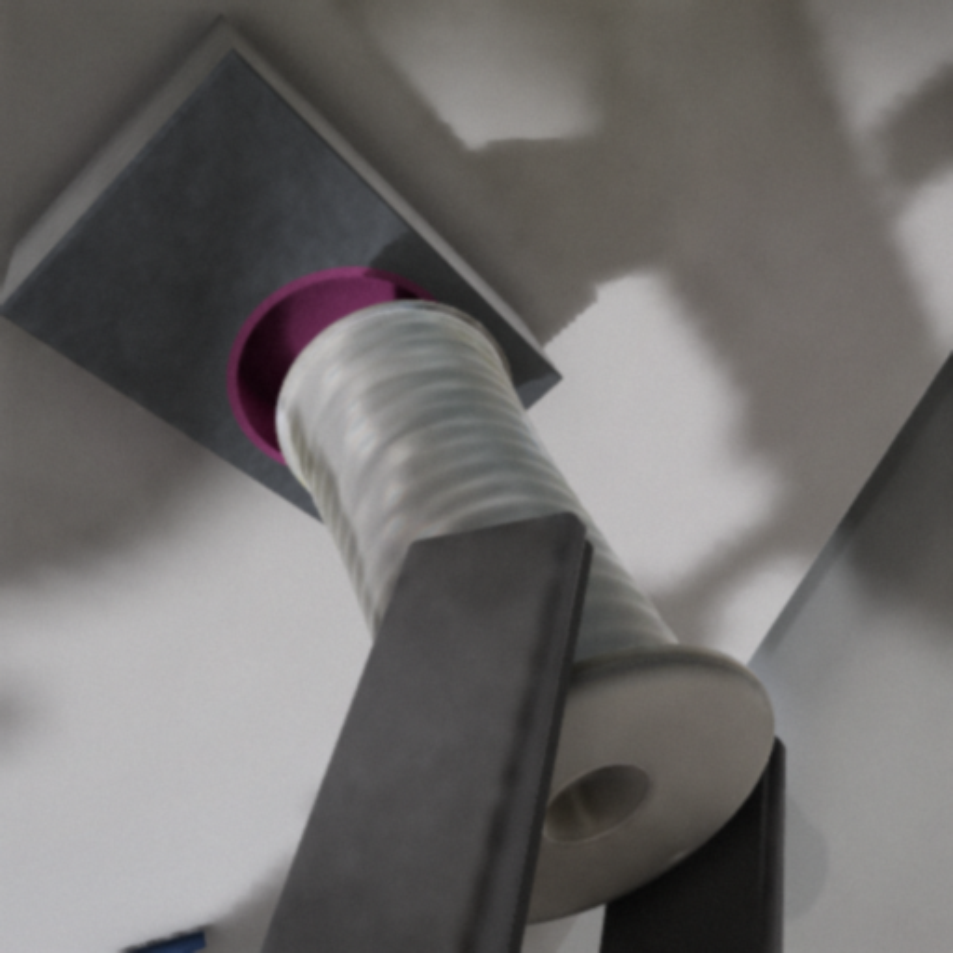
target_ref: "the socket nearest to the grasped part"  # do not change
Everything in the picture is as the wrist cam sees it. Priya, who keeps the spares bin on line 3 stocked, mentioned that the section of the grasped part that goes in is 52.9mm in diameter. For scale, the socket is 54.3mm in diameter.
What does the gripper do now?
Tilt the grasped part's rear end 3° left, pivoting on its leading end. Shift the grasped part 8.0 mm left and 6.7 mm away from the camera. Then slide it straight in.

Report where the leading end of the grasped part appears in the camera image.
[397, 411]

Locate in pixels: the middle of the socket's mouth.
[348, 378]

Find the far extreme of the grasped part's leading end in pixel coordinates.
[429, 499]

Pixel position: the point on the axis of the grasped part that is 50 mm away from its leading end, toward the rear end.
[468, 551]

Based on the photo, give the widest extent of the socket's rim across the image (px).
218 px

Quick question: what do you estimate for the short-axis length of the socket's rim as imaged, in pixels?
188 px

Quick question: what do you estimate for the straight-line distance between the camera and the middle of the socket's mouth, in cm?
23.2 cm

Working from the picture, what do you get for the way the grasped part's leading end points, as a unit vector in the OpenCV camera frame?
[-0.32, -0.55, 0.77]

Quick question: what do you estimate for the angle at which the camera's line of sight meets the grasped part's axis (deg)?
34°

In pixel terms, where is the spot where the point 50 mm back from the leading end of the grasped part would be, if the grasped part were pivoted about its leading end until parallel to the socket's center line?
[457, 557]

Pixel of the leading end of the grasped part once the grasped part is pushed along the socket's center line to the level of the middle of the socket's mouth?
[370, 345]
